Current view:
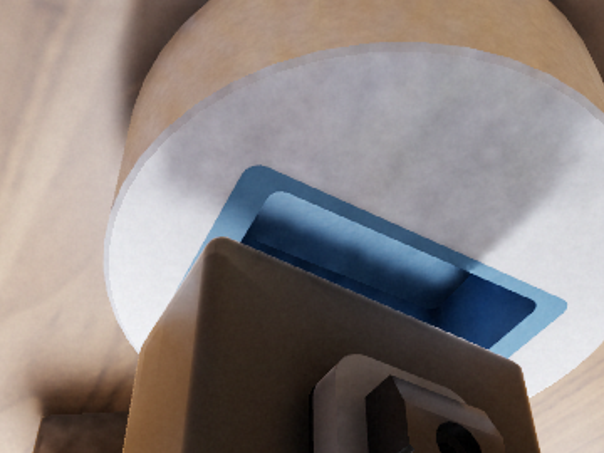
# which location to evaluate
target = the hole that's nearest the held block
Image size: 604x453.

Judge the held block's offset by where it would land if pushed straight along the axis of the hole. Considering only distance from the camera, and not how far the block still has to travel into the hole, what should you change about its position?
Move it farther from the camera
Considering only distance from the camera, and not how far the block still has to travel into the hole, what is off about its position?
It is too close to the camera
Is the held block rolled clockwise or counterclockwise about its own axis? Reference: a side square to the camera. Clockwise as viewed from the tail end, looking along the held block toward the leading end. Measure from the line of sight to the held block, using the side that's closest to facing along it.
Clockwise
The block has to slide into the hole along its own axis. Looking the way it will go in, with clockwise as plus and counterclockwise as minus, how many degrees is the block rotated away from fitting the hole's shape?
+2.3°
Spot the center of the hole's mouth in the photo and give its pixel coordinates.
[374, 303]
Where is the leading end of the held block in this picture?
[335, 352]
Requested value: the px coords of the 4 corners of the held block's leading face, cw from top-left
[215, 224], [524, 360], [417, 438], [139, 343]
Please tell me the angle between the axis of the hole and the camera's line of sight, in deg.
47.2°
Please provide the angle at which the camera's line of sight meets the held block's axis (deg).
51.2°
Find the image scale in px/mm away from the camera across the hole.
3.6
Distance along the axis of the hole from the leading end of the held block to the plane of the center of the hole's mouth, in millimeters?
21.0 mm
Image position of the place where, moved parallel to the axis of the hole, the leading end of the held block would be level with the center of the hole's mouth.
[331, 261]
